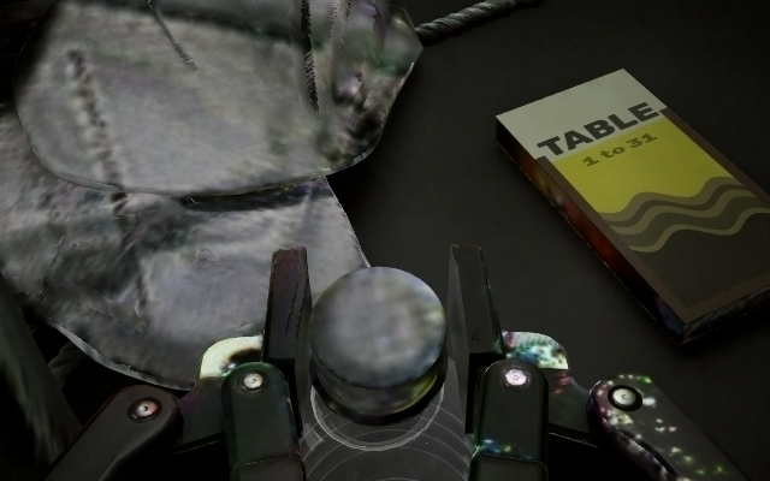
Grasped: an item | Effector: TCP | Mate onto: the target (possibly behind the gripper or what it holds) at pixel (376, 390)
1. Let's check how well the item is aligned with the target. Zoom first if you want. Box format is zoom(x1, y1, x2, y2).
zoom(270, 211, 540, 481)
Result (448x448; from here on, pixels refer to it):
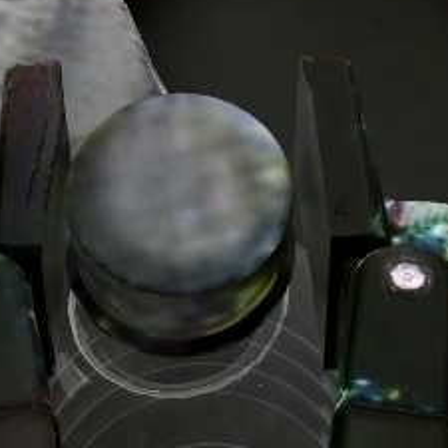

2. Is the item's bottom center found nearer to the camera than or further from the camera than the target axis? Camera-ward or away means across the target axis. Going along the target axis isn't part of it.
Nearer

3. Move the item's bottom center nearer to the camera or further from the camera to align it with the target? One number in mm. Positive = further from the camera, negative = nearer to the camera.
3.7

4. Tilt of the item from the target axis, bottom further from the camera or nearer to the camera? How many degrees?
Further, 10°

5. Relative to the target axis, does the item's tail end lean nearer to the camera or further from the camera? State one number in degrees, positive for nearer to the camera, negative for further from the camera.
10

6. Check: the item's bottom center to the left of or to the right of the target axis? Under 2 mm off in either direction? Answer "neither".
neither

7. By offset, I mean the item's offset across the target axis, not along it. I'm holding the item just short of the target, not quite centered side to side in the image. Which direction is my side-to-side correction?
Leftward.

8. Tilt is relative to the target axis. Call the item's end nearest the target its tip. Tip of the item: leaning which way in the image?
Left

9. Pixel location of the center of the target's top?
(176, 298)

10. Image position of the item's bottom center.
(179, 248)

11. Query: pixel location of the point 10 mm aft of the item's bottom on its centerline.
(178, 216)

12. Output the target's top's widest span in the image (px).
244 px

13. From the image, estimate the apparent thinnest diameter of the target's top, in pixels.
208 px

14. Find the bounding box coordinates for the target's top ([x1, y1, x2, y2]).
[54, 198, 298, 410]

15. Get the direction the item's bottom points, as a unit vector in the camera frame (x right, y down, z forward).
[0.00, 0.54, 0.84]

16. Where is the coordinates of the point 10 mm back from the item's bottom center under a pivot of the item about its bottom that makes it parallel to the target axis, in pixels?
(174, 206)

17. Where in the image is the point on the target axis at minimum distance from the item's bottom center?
(167, 228)

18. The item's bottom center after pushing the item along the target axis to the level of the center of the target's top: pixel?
(187, 318)

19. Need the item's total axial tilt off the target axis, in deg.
10°
